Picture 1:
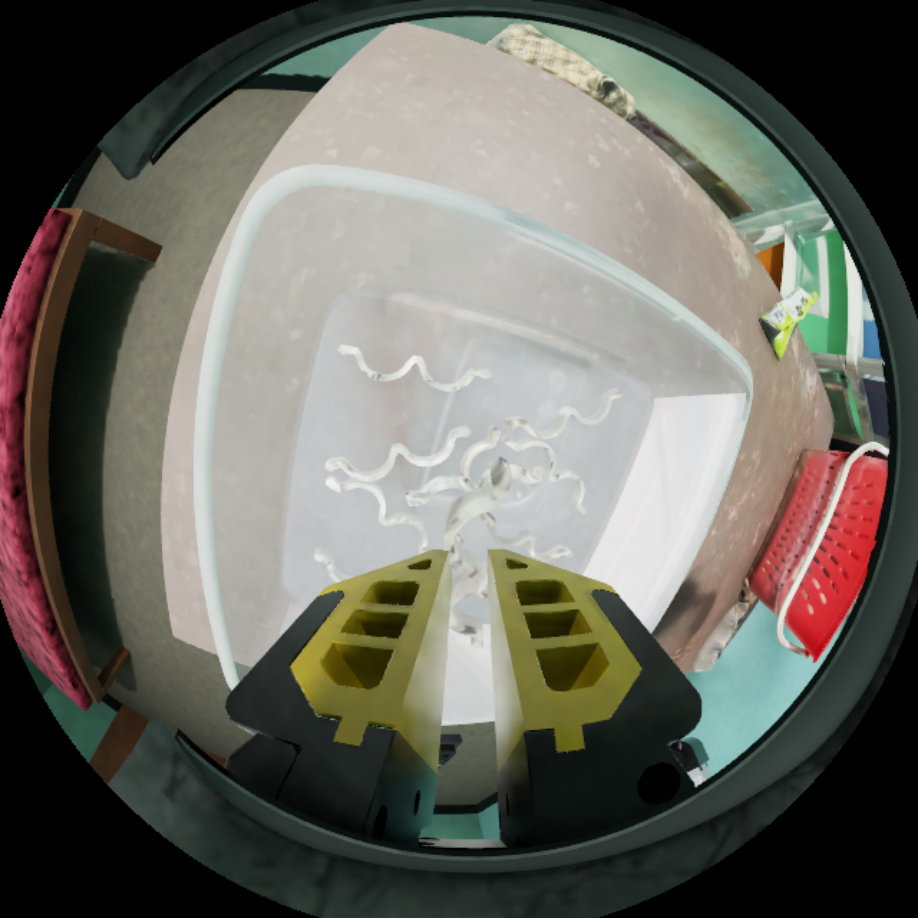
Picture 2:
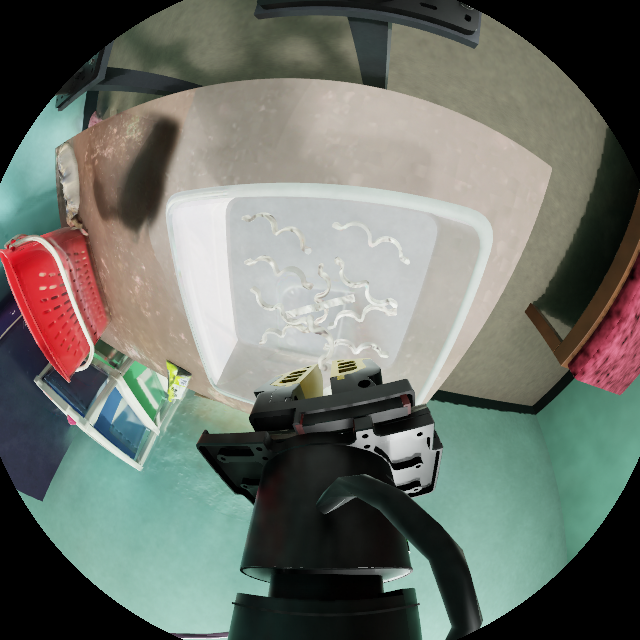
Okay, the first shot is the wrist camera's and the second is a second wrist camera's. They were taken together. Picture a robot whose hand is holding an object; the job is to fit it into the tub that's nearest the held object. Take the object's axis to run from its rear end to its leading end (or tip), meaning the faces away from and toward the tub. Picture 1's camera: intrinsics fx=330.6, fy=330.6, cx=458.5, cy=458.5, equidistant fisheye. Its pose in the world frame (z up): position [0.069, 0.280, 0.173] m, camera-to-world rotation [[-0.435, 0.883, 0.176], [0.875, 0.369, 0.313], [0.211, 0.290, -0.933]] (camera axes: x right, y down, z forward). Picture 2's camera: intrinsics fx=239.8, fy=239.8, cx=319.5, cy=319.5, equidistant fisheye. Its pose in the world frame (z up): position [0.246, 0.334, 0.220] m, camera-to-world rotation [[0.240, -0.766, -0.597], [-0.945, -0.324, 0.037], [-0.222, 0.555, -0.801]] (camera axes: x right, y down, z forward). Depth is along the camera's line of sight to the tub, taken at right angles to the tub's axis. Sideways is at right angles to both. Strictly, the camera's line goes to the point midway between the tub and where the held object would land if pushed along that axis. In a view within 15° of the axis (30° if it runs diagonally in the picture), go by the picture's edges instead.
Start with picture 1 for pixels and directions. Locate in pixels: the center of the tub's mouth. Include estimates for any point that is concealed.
(521, 566)
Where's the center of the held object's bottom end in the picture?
(468, 565)
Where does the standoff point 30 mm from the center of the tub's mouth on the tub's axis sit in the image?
(556, 619)
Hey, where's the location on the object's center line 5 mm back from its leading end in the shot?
(468, 576)
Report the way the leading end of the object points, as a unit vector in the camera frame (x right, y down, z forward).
[0.01, -0.45, 0.89]
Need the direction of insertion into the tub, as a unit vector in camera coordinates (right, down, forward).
[-0.21, -0.29, 0.93]
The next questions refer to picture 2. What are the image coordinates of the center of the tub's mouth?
(298, 341)
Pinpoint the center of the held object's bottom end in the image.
(326, 359)
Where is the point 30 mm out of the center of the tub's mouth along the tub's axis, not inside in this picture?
(286, 367)
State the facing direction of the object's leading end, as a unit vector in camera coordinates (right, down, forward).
[0.04, -0.39, 0.92]
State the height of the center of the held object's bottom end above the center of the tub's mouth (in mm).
9.3 mm
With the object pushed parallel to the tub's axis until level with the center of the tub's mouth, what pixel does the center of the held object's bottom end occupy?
(328, 351)
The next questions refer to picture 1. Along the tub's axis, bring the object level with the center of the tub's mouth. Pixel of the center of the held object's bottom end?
(461, 550)
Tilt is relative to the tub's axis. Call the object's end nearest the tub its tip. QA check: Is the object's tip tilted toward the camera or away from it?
The tip is tilted 3° toward the camera.
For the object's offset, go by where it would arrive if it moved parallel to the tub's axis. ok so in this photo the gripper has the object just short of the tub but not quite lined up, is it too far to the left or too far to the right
too far to the left
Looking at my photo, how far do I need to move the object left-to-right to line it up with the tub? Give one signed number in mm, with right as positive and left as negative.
+15.7 mm
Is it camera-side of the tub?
Yes.
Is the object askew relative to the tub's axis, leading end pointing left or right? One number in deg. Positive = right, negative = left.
+15
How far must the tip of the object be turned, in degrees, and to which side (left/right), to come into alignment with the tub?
15 degrees, left
